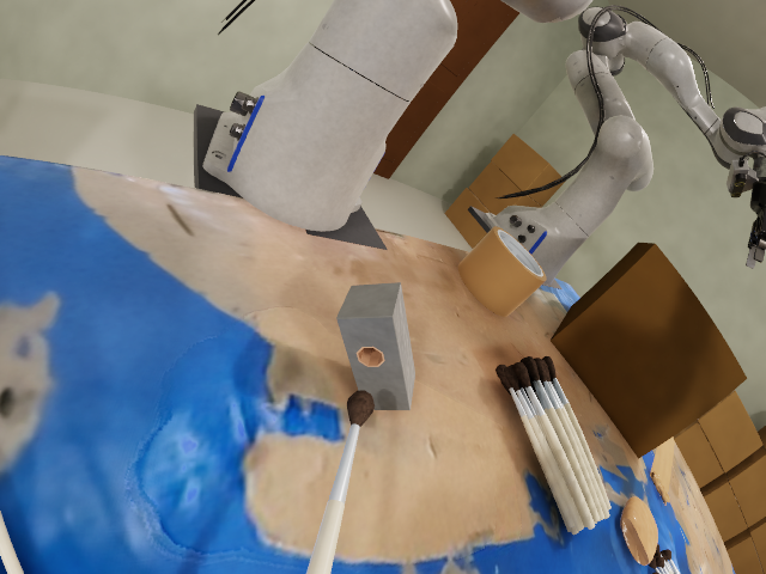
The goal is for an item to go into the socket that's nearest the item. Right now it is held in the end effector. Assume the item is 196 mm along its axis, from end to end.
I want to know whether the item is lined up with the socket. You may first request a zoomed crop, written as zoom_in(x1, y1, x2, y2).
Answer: zoom_in(280, 320, 480, 520)
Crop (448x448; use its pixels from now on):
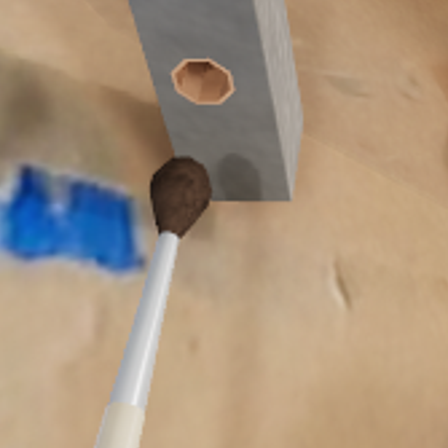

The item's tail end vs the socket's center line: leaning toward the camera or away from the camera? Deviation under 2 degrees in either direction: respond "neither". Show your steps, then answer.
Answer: If it were straight, the item would be seen about 51° from end-on
It's seen about 46° from end-on
Its tail end leans 51 - 46 = 5° toward the camera, so its leading end points away from the camera
Answer: Toward

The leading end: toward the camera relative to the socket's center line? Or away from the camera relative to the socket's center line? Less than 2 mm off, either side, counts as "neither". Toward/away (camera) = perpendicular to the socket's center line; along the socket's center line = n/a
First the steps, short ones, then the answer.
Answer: Leading end at [186, 166], socket at [202, 81]
Gap along the axis ≈ 29.9 mm
Pushed straight in, it lands at [212, 72]
Its miss has a component of 12.1 px toward the camera
Scale that way ≈ 3.03 px/mm
Offset = 12.1 / 3.03 = 4.0 mm
Answer: Toward

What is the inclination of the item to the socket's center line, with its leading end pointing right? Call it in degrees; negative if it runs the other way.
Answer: -1

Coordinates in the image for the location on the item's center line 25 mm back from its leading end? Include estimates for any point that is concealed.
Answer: [163, 258]

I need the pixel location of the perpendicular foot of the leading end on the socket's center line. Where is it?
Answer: [175, 176]
